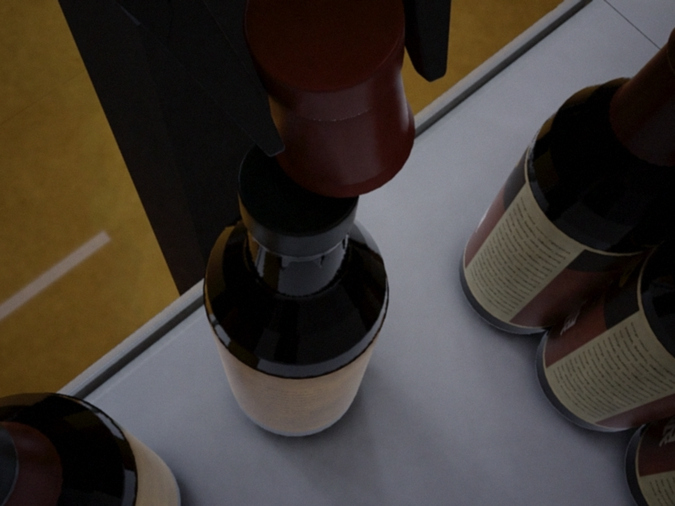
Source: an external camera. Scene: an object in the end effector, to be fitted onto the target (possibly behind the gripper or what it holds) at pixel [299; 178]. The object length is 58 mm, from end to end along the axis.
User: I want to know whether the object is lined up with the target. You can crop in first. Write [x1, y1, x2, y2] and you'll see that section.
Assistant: [240, 0, 620, 380]
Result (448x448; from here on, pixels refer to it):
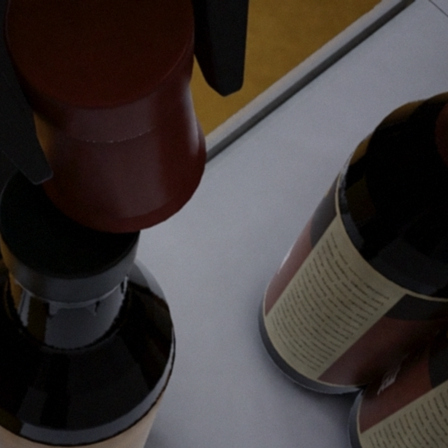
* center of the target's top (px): (70, 210)
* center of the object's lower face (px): (120, 152)
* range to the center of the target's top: 22.2 cm
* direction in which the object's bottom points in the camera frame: [0.07, 0.23, 0.97]
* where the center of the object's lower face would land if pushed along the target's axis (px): (118, 167)

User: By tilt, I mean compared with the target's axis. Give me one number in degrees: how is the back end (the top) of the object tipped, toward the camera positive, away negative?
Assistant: +7°

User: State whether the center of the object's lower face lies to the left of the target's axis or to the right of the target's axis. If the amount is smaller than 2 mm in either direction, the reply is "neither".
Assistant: right

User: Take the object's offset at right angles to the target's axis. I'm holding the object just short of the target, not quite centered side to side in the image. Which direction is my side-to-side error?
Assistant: Rightward.

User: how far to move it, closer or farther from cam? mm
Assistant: closer, 12.2 mm

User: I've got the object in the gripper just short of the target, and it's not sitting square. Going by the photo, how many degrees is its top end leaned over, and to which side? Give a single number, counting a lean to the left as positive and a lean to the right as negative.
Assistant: 7°
